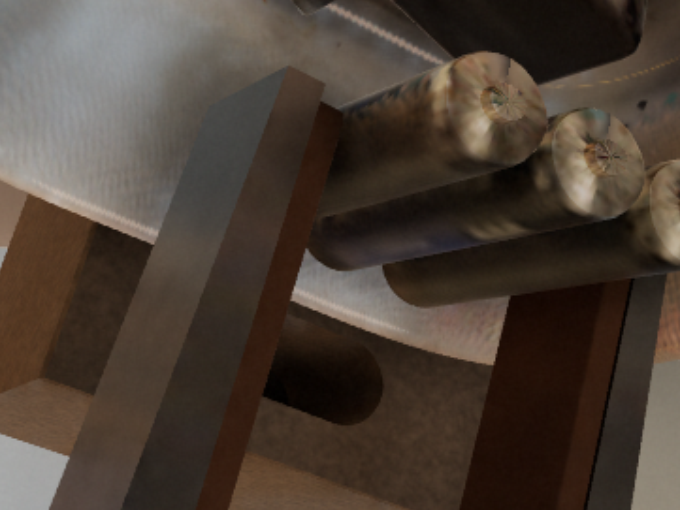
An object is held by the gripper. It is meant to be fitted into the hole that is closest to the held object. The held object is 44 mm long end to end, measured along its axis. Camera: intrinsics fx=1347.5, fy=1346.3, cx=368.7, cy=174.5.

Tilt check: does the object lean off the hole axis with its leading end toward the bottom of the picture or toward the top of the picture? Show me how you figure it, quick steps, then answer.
Leading end at (337, 229)
30 mm back along its center line: (503, 186)
If it were straight, that would be at (497, 159)
The difference has a component of 27.1 px toward the bottom of the picture
At about 11.23 px/mm, that's 27.1 / 11.23 = 2.4 mm
Its rear end leans asin(2.4 / 30) = 5° that way, so its leading end points toward the top of the picture
Final answer: up
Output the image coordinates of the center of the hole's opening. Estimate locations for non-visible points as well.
(267, 351)
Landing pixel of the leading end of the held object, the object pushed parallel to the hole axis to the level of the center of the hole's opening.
(247, 268)
